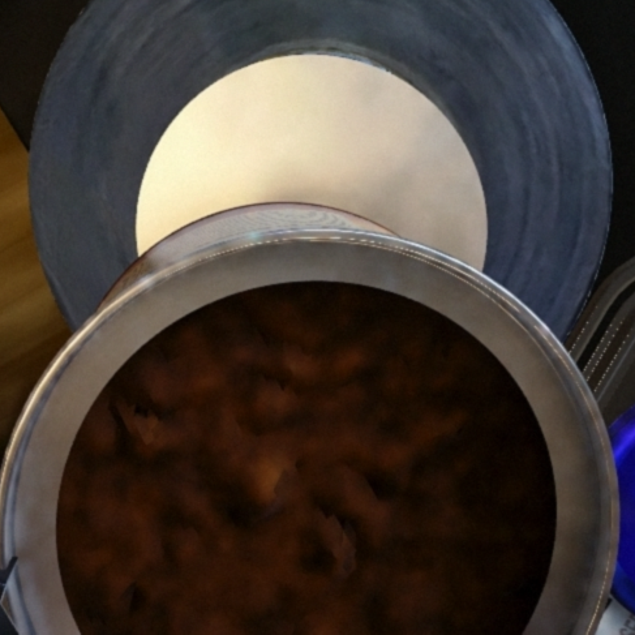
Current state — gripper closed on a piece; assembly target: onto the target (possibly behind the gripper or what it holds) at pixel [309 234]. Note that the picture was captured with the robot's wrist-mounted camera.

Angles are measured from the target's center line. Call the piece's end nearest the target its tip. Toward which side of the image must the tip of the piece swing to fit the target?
Right
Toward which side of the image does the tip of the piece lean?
Left
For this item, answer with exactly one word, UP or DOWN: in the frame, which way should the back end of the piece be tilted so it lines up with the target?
DOWN
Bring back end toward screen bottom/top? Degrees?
Toward screen bottom, 3°
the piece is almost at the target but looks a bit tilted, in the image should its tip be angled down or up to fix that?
its tip should be angled up.
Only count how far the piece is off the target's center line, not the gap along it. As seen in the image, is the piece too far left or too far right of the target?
Too far left
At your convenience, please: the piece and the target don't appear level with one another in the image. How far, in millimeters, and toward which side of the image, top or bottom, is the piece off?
Toward the bottom, 35.0 mm
